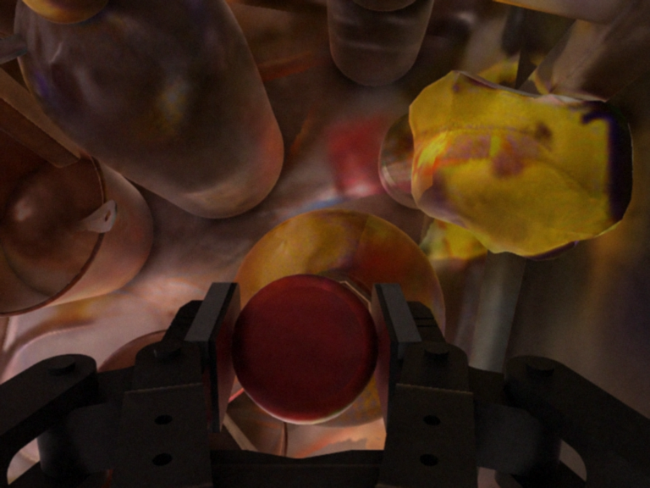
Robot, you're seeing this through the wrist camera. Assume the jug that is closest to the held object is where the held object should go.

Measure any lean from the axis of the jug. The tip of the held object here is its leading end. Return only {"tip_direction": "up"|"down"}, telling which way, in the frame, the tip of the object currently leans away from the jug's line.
{"tip_direction": "down"}
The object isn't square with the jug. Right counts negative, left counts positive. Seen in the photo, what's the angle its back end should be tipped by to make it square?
3.5°
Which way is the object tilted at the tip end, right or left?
Left
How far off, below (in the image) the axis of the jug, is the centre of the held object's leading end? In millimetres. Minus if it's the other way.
8.3
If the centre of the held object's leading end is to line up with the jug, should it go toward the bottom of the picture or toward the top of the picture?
up
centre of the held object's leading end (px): (305, 356)
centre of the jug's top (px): (332, 322)
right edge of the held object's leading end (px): (371, 357)
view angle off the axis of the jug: 2.4°
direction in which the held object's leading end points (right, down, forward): [-0.03, 0.33, 0.94]
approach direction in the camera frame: [0.03, 0.09, 1.00]
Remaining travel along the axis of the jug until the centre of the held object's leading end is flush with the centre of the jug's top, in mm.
Can't tell exactly from nearly end-on: probably 10 to 30 mm. A look from the side would help.
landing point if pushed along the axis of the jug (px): (310, 348)
